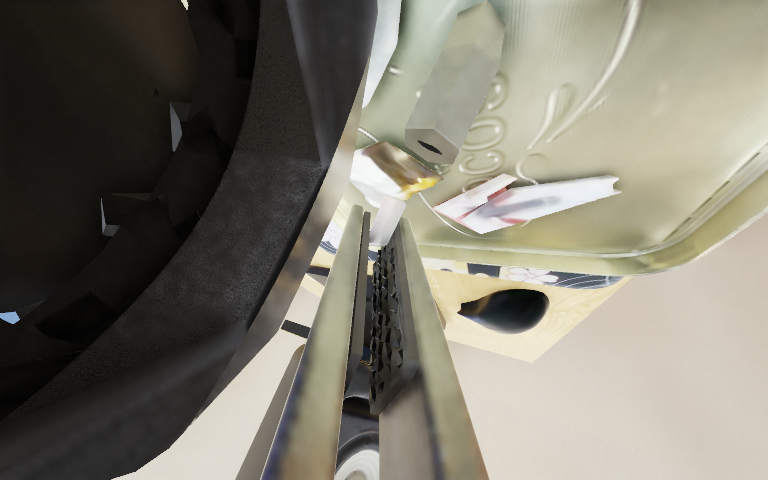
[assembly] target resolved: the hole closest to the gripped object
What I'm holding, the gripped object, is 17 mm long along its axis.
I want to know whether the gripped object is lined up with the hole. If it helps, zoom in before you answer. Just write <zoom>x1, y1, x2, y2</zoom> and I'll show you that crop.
<zoom>330, 110, 510, 290</zoom>
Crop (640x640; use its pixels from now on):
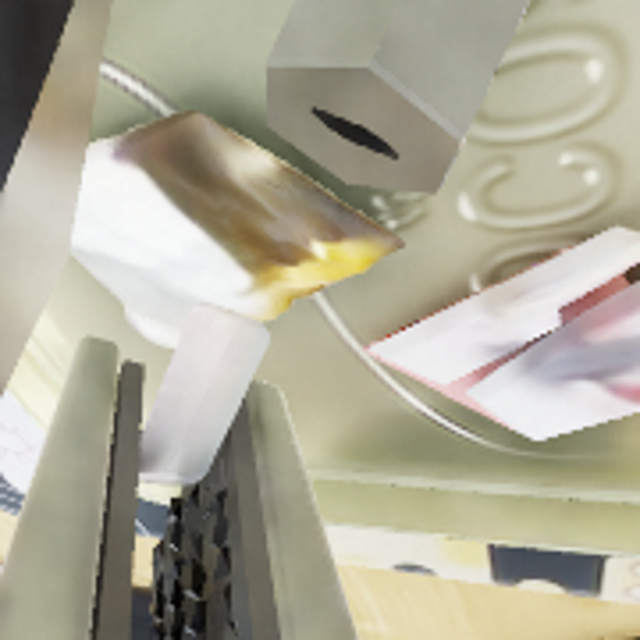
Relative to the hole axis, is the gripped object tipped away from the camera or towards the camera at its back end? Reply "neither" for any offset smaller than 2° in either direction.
Away
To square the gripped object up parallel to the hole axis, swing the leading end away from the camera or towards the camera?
Away
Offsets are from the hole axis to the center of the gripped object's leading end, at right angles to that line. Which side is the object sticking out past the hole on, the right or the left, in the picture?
left
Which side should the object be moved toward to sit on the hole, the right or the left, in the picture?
right
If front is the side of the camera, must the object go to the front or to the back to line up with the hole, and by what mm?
To the front, 3.2 mm.
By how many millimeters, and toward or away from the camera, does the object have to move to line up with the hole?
3.2 mm toward the camera.
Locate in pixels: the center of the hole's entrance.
[355, 133]
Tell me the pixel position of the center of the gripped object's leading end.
[237, 311]
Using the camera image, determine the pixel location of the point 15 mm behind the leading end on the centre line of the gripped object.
[165, 470]
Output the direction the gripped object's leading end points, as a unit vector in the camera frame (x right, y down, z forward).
[0.41, -0.89, -0.20]
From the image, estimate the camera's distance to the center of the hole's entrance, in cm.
7.1 cm
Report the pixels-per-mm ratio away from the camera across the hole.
6.2
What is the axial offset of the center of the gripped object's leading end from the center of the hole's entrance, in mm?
16.5 mm
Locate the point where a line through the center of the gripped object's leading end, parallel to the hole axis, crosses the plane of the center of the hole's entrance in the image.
[320, 137]
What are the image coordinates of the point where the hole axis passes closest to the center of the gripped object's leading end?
[268, 316]
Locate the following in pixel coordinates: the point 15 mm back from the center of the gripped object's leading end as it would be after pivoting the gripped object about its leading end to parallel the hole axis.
[159, 472]
